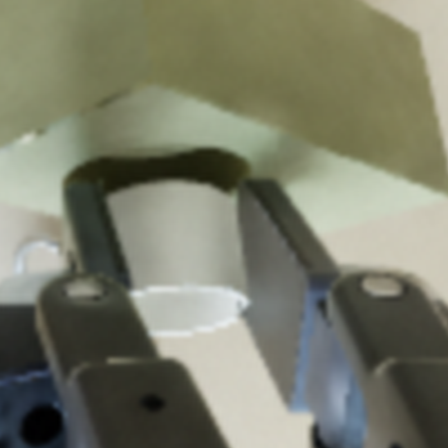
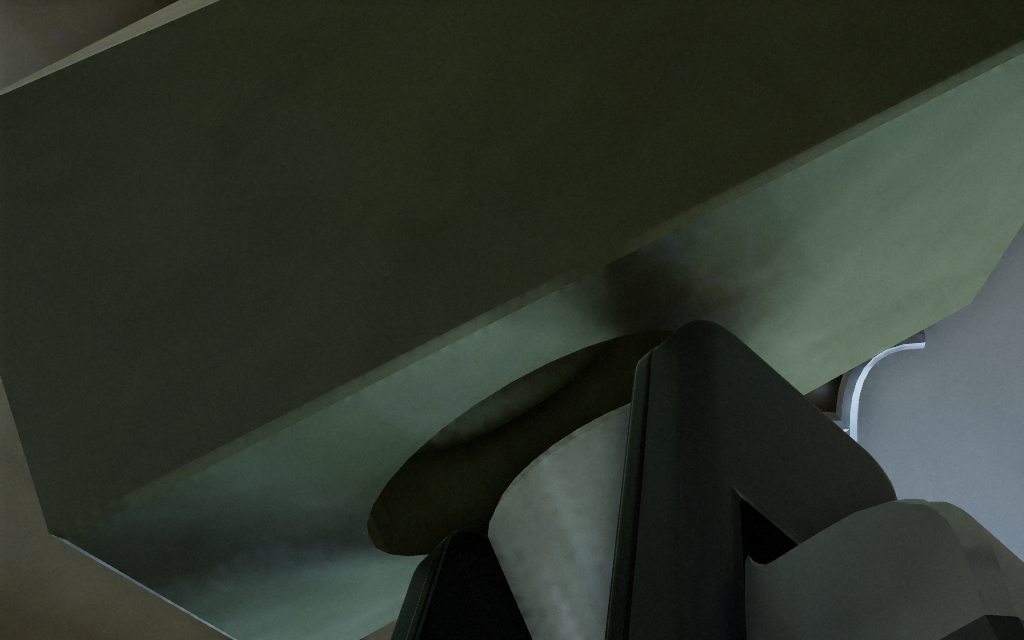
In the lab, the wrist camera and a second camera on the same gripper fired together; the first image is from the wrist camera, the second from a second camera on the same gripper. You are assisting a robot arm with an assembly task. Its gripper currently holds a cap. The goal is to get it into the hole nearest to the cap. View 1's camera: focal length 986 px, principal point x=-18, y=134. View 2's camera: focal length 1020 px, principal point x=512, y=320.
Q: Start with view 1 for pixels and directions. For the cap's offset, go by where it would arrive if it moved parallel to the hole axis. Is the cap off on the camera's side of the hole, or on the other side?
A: the other side

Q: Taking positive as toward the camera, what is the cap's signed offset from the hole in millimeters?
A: -7.3 mm

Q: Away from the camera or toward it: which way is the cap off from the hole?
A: away

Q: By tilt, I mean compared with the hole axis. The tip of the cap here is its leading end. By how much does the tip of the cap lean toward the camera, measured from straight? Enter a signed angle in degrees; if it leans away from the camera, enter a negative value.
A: -6°
